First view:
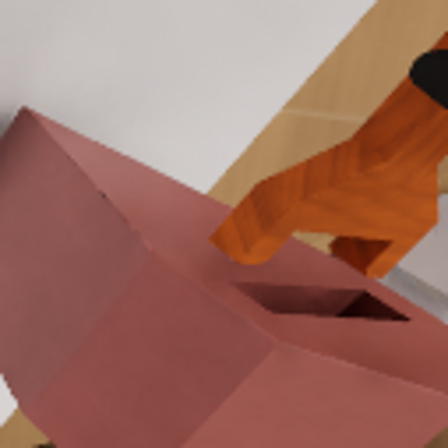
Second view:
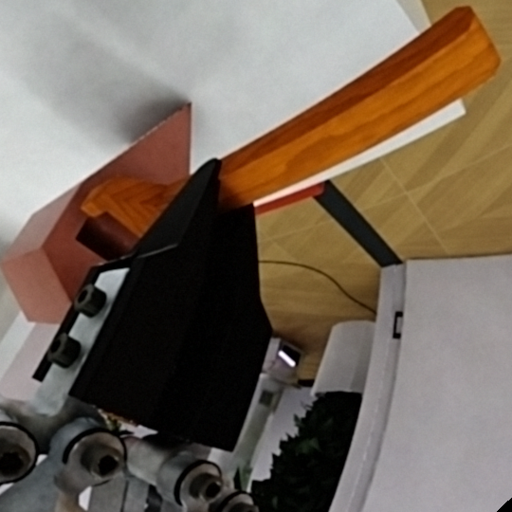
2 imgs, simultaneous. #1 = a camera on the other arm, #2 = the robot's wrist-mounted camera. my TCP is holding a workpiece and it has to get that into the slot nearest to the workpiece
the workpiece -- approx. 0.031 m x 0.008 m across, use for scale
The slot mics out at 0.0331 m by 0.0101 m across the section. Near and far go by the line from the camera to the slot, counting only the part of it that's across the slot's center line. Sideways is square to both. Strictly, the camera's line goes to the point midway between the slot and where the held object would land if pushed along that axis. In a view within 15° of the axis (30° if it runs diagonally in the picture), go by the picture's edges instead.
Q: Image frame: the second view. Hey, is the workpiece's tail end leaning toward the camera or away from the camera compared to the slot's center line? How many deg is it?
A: Toward, 1 deg
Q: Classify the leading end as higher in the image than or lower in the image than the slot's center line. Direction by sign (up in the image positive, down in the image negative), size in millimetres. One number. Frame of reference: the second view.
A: 8
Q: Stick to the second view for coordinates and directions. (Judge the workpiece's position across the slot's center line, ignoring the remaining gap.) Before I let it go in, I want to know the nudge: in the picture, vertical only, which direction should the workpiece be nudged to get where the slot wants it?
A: Down
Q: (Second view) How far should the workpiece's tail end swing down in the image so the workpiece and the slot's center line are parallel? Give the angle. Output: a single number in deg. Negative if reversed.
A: 0
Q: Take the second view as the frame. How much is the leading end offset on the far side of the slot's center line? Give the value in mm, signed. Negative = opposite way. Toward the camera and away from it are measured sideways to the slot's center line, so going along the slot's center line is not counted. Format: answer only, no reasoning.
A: -1
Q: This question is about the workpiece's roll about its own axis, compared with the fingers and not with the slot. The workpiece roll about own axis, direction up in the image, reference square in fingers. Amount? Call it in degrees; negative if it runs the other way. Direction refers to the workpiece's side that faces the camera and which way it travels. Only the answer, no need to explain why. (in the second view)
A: 5
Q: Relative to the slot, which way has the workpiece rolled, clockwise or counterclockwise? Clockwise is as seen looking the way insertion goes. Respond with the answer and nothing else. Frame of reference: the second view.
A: Clockwise
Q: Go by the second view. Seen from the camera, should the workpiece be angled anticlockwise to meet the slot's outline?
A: Yes
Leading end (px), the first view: (292, 259)
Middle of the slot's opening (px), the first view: (318, 301)
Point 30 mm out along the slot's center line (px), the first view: (422, 191)
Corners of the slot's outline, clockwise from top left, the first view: (225, 281), (364, 289), (415, 322), (271, 313)
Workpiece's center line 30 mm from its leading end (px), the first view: (397, 147)
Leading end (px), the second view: (122, 228)
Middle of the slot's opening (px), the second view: (120, 253)
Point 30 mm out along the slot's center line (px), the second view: (174, 237)
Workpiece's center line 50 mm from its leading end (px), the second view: (229, 183)
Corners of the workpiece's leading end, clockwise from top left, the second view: (92, 189), (161, 245), (151, 264), (79, 207)
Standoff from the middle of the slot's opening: 8 mm
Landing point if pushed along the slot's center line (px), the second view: (110, 232)
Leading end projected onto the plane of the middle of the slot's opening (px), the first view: (269, 285)
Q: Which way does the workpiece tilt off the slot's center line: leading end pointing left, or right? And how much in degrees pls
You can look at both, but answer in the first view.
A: Left, 1 deg
